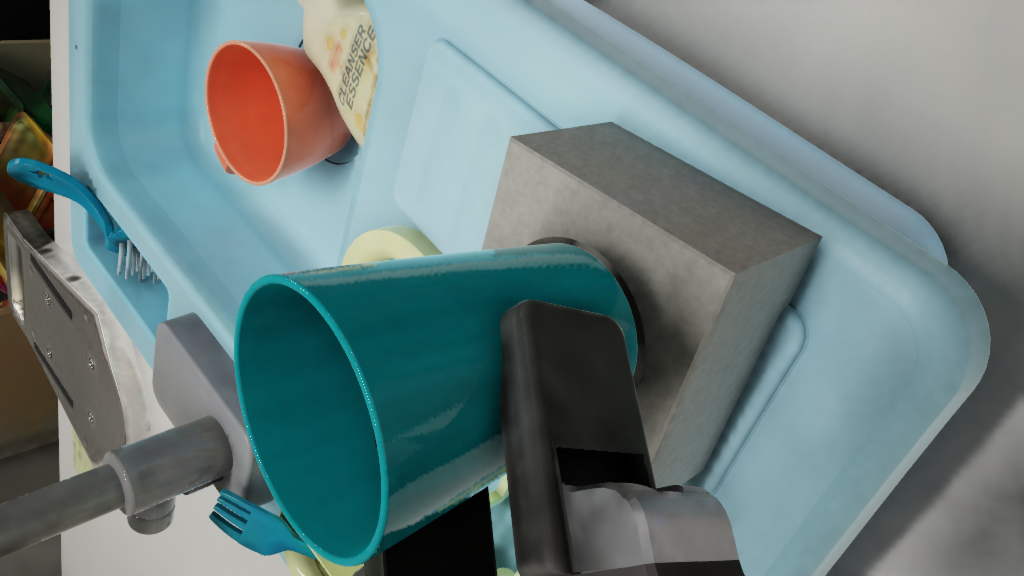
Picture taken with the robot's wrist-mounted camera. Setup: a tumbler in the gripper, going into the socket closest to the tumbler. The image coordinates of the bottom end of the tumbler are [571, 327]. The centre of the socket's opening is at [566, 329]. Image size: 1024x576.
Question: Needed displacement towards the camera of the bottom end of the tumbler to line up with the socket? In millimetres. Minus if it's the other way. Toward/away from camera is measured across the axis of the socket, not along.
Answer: -10.3
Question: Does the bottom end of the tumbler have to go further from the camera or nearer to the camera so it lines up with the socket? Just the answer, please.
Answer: further
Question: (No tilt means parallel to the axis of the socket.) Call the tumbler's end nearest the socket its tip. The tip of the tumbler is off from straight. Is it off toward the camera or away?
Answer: toward
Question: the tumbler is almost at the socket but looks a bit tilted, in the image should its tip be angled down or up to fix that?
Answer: its tip should be angled up.
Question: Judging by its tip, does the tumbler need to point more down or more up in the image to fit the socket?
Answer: up
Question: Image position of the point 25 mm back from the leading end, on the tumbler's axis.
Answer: [461, 366]
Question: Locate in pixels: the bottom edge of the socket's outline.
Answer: [603, 418]
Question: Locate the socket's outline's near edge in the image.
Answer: [635, 301]
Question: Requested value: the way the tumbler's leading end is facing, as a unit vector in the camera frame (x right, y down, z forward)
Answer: [0.74, -0.21, 0.64]
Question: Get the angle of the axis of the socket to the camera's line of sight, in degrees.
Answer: 44.1
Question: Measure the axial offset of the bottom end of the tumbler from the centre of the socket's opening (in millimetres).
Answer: 9.3
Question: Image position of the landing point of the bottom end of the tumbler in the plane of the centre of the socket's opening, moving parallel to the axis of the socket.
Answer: [604, 314]
